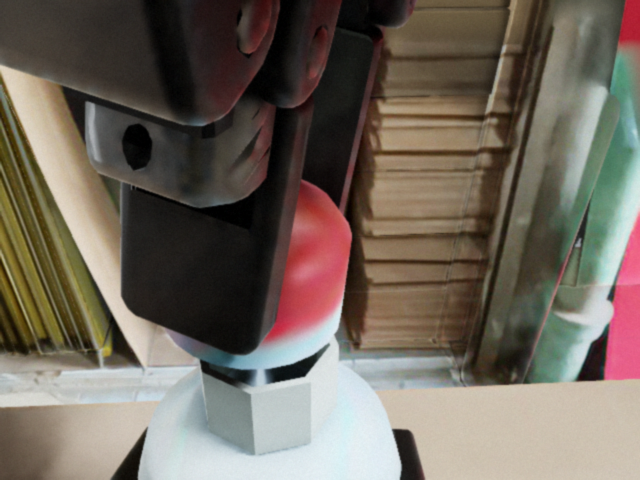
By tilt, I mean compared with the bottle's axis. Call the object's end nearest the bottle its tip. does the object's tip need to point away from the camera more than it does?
yes
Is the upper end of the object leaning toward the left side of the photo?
No
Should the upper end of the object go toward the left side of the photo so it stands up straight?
Yes
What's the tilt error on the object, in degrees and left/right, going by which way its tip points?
6° left
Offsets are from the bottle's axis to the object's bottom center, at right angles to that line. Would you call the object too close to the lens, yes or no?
No
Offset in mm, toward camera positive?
-1.0 mm
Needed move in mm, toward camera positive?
1.0 mm
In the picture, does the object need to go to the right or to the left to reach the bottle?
It needs to go to the right.
